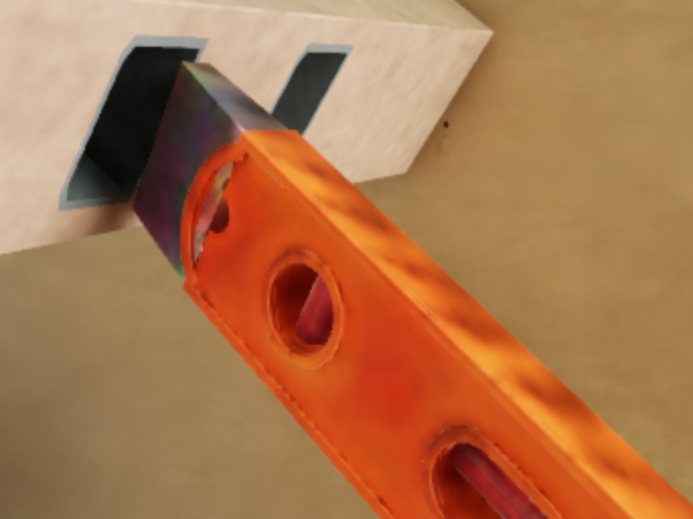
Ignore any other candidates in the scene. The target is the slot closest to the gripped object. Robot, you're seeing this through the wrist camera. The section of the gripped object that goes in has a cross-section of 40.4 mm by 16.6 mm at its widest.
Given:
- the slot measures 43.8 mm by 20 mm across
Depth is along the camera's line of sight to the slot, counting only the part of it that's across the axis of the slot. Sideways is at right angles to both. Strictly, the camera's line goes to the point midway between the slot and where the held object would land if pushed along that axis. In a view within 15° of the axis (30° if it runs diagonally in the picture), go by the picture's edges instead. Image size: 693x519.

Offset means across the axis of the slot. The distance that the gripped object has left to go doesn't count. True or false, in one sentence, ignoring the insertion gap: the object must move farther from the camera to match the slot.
False, it must not move farther from the camera.
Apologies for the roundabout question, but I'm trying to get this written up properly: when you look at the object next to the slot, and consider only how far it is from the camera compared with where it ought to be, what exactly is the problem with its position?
It's too far from the camera
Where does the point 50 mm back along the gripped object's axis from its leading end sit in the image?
(295, 265)
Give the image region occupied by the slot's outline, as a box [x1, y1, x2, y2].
[59, 45, 201, 204]
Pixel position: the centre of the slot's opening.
(130, 126)
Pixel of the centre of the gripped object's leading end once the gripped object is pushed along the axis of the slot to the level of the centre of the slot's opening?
(154, 122)
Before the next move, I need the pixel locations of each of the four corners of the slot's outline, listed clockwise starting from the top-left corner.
(129, 45), (201, 48), (131, 193), (59, 204)
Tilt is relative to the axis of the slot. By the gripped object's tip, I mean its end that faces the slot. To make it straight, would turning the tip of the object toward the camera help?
Yes
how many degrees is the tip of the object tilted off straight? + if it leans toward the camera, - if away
-10°
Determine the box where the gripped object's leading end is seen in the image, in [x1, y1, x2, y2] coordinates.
[138, 59, 210, 203]
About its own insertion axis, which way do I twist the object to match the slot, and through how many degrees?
Clockwise, through 2 degrees.
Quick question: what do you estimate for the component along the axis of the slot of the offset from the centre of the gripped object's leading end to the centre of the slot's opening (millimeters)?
5 mm
